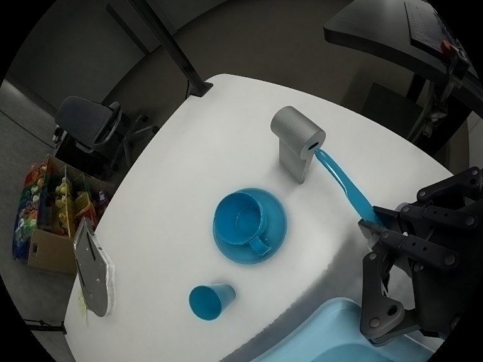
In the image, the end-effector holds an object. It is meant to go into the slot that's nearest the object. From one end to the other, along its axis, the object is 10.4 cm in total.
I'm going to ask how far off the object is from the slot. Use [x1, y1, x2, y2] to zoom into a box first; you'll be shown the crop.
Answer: [280, 110, 380, 210]
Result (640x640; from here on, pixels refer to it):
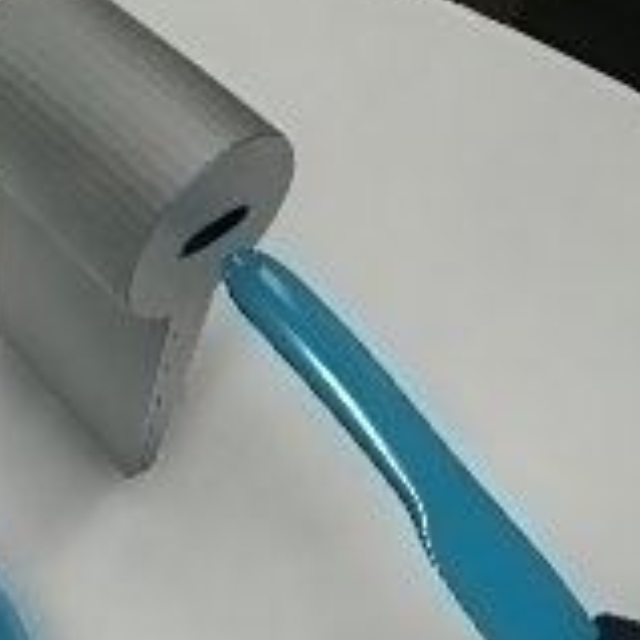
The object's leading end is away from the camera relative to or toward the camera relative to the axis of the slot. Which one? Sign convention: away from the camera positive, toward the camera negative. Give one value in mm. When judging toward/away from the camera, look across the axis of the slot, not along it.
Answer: 1.6
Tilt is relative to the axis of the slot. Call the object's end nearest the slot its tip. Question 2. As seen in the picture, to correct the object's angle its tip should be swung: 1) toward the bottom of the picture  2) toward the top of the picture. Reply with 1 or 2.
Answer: 1
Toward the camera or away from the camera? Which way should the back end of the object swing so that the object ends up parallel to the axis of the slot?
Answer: Toward
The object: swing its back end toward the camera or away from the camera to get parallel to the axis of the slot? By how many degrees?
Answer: Toward, 5°
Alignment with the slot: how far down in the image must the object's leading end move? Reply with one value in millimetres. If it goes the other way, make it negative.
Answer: -1.0
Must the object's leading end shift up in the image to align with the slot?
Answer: Yes
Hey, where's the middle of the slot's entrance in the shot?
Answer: [215, 230]
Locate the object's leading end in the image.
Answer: [231, 253]
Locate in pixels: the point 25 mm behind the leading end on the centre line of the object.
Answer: [343, 375]
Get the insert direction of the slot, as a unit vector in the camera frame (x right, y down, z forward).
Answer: [-0.51, -0.71, 0.49]
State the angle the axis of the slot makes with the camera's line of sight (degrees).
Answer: 68°
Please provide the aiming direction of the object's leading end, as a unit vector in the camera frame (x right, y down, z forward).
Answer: [-0.53, -0.75, 0.40]
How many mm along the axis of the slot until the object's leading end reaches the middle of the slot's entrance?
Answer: 3.7 mm
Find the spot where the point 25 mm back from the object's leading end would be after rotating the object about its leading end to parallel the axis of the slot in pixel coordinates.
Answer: [348, 367]
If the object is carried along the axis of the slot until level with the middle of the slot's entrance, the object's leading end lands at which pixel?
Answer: [214, 238]
